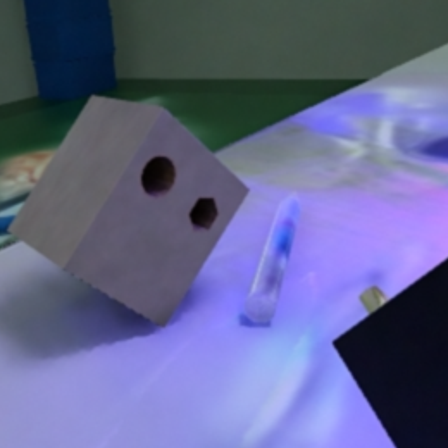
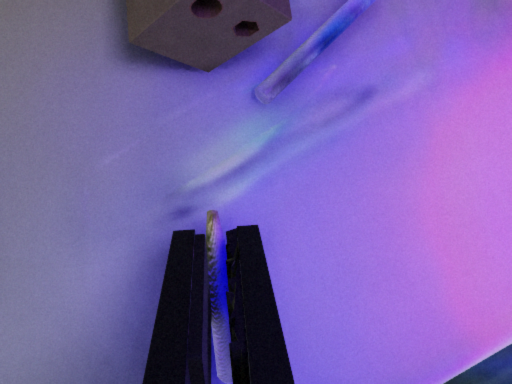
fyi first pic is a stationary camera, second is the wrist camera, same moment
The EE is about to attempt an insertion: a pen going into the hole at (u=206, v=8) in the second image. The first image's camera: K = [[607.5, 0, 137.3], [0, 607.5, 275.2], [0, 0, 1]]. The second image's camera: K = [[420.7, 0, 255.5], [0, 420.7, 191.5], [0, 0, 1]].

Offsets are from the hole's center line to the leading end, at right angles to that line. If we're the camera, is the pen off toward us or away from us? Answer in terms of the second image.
away from us

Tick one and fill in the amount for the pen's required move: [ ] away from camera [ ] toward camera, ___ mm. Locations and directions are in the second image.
Toward camera, 4.9 mm

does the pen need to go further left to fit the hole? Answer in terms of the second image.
no

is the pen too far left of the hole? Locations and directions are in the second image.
yes

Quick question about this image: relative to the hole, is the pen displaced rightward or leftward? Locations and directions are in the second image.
It's displaced leftward.

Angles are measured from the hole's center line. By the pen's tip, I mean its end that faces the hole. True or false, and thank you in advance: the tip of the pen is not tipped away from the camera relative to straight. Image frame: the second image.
True

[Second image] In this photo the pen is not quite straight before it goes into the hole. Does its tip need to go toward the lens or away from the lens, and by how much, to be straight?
Away from the lens, 33°
